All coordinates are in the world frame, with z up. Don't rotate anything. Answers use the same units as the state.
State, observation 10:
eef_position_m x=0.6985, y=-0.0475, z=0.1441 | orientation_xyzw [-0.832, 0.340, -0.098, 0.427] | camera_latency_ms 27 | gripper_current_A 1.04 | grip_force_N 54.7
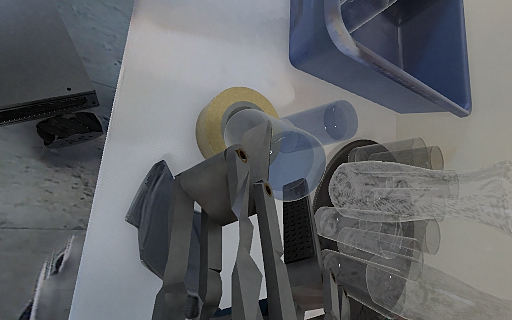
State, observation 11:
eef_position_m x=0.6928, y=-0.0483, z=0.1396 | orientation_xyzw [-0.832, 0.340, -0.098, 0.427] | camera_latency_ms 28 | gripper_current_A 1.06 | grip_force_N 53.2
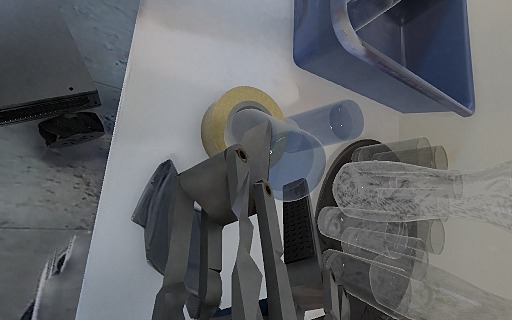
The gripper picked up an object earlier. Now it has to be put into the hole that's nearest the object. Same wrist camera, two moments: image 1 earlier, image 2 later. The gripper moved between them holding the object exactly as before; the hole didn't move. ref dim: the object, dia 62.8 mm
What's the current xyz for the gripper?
x=0.6928, y=-0.0483, z=0.1396
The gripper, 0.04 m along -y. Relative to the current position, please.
x=0.0000, y=-0.0400, z=0.0000
